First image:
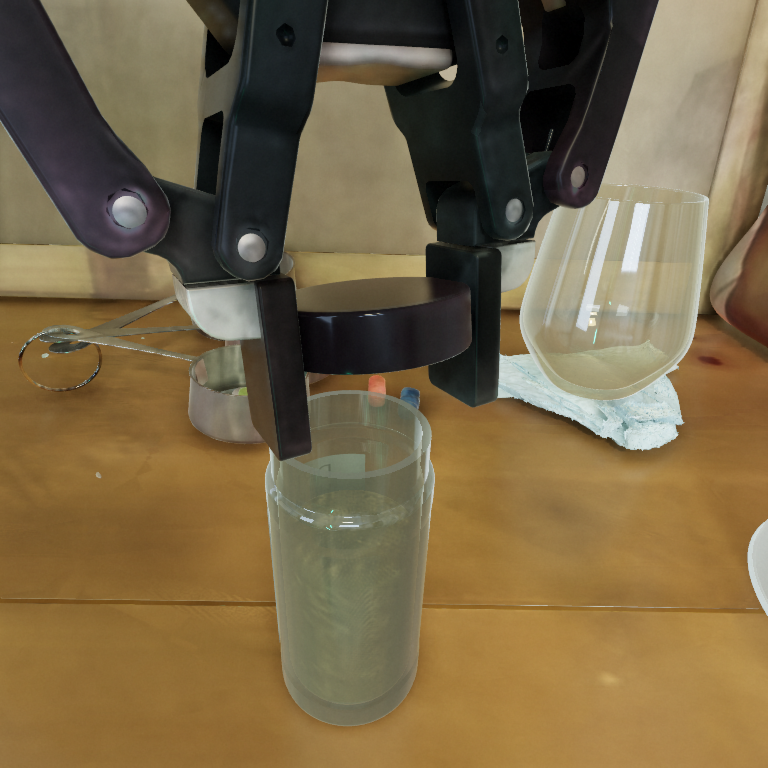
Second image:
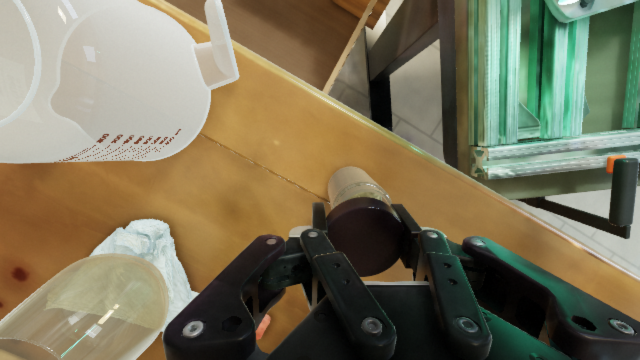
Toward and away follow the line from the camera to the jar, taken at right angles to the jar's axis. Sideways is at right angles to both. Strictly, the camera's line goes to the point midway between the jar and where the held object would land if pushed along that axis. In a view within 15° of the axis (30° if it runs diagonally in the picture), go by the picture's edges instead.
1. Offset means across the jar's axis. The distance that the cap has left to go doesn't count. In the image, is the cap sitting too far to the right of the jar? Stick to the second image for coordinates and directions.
No
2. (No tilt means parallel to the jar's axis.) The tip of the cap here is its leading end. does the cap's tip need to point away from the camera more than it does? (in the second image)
yes
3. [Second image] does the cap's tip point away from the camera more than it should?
no
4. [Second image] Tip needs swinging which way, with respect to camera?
Away from the camera.
